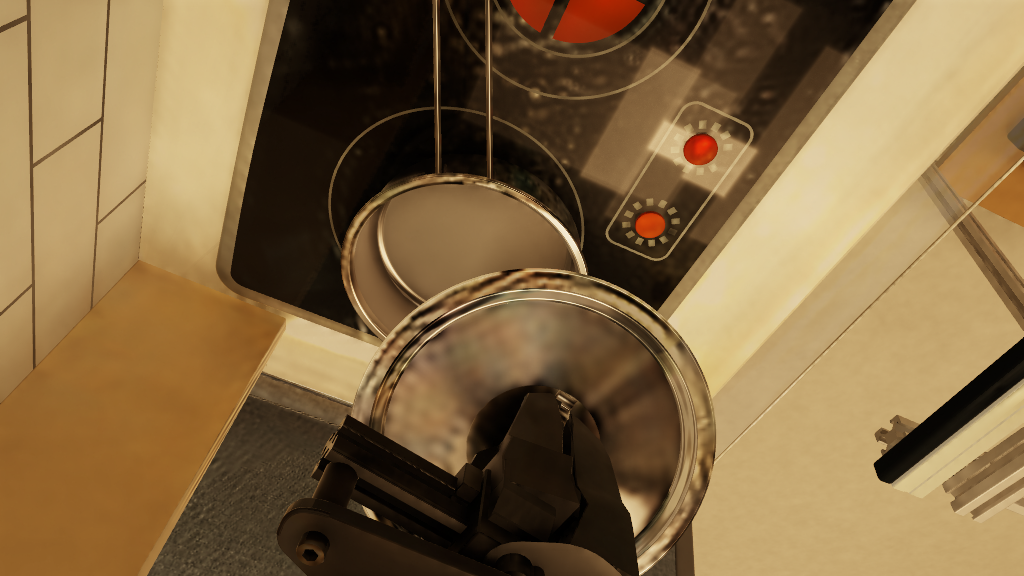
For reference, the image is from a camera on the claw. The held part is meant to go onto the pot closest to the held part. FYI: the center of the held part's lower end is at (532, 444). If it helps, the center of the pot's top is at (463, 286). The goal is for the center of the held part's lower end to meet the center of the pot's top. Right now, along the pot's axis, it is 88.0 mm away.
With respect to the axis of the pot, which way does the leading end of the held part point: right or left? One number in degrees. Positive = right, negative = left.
-3
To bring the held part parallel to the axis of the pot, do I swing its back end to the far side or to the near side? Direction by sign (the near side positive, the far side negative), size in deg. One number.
-26
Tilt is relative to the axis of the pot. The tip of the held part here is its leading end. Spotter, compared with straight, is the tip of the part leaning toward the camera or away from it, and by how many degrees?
Away from the camera, 26°
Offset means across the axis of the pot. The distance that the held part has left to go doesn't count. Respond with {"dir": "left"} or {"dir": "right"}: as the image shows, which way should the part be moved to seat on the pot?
{"dir": "left"}
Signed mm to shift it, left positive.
32.3 mm
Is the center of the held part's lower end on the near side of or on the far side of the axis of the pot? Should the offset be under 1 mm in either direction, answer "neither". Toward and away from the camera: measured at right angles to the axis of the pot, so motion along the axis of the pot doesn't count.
Near side
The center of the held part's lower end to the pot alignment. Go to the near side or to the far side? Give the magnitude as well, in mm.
Far side, 20.9 mm
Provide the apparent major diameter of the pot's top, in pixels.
254 px
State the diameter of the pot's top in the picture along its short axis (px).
197 px
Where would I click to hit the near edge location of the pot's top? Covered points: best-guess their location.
(480, 177)
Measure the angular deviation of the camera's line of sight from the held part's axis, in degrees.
25 degrees
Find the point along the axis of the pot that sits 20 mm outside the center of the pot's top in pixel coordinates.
(454, 319)
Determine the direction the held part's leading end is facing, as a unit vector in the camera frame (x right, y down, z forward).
[-0.02, -0.21, 0.98]
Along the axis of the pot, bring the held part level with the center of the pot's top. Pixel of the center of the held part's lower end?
(554, 260)
